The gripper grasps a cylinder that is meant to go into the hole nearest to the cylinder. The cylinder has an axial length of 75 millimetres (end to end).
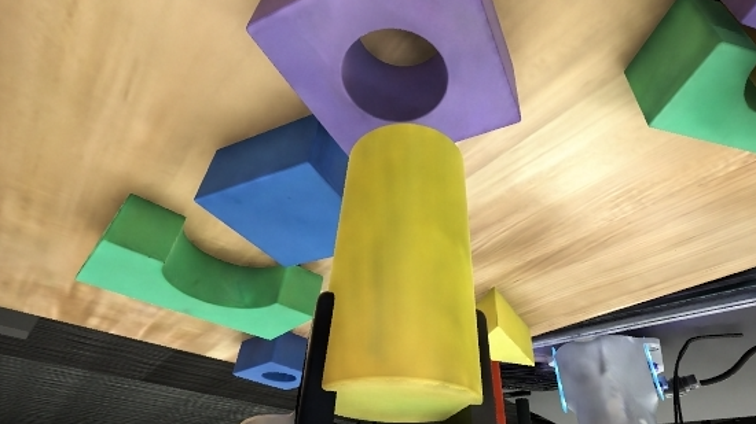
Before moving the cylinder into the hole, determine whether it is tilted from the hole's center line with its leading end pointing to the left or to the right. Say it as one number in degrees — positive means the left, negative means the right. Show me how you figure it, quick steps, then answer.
Leading end at [406, 166]
50 mm back along its center line: [401, 304]
If it were straight, that would be at [395, 304]
The difference has a component of 5.9 px to the right
At about 3.81 px/mm, that's 5.9 / 3.81 = 1.5 mm
Its back end leans asin(1.5 / 50) = 2° that way, so its leading end points to the left
=> +2
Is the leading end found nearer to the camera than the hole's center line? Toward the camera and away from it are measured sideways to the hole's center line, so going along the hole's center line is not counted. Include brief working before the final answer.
Leading end at [406, 166], hole at [394, 79]
Gap along the axis ≈ 35.0 mm
Pushed straight in, it lands at [412, 101]
Its miss has a component of 19.1 px further from the camera
Scale that way ≈ 2.23 px/mm
Offset = 19.1 / 2.23 = 8.6 mm
=> No
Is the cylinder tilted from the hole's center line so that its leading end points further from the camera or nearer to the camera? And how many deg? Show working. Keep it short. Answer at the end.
Leading end at [406, 166]
50 mm back along its center line: [401, 304]
If it were straight, that would be at [395, 304]
The difference has a component of 0.5 px nearer to the camera
At about 1.65 px/mm, that's 0.5 / 1.65 = 0.3 mm
Its back end leans asin(0.3 / 50) = 0° that way
=> 0°
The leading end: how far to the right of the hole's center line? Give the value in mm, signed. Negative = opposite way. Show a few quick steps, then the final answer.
Leading end at [406, 166], hole at [394, 79]
Gap along the axis ≈ 35.0 mm
Pushed straight in, it lands at [412, 101]
Its miss has a component of 19.4 px to the right
Scale that way ≈ 2.66 px/mm
Offset = 19.4 / 2.66 = 7.3 mm
=> +7.3
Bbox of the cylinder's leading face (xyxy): [349, 122, 463, 202]
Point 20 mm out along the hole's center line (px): [390, 114]
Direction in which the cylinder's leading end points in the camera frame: [0.00, -0.80, 0.60]
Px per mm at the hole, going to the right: 2.7
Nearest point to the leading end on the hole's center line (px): [386, 145]
